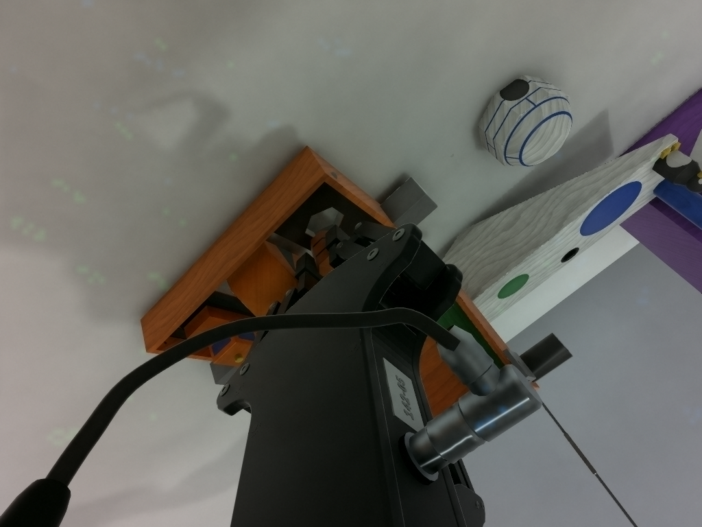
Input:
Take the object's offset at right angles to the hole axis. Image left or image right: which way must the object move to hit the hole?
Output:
Image right

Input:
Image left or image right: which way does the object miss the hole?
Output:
Image left

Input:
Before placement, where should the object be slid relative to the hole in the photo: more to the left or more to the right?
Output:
It should be slid more to the right.

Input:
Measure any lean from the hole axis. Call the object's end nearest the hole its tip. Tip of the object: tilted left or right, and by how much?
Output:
Right by 6°

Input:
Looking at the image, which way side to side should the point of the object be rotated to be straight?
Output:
Left

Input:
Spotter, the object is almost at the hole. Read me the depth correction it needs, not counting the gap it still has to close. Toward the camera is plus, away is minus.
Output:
+9.4 mm

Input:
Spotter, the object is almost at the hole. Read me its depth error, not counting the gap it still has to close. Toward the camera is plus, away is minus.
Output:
-9.4 mm

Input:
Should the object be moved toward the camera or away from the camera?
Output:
toward the camera

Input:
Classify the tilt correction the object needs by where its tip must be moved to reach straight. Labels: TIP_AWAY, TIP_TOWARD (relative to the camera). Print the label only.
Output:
TIP_TOWARD
